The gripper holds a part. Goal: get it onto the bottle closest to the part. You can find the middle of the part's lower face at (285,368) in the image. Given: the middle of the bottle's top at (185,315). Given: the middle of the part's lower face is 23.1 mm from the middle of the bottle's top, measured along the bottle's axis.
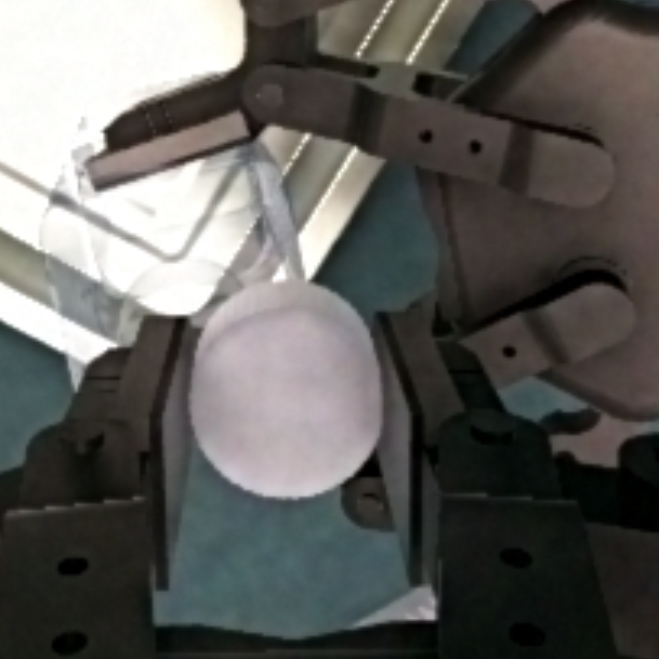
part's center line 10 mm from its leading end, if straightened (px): (294,395)

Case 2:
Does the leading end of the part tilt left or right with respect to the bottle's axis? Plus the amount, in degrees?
6° right
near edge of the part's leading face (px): (267,280)

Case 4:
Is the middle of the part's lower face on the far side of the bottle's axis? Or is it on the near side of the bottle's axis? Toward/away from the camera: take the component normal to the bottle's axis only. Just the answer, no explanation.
far side

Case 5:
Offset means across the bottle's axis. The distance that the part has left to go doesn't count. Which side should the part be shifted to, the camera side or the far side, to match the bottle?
The camera side, 3.7 mm.

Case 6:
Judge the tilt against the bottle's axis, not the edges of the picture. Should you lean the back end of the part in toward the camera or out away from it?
away

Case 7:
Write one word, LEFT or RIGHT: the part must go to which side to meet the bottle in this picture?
LEFT

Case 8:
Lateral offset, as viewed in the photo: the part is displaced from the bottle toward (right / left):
Right
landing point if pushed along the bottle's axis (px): (268,316)
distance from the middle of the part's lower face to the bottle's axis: 15.1 mm
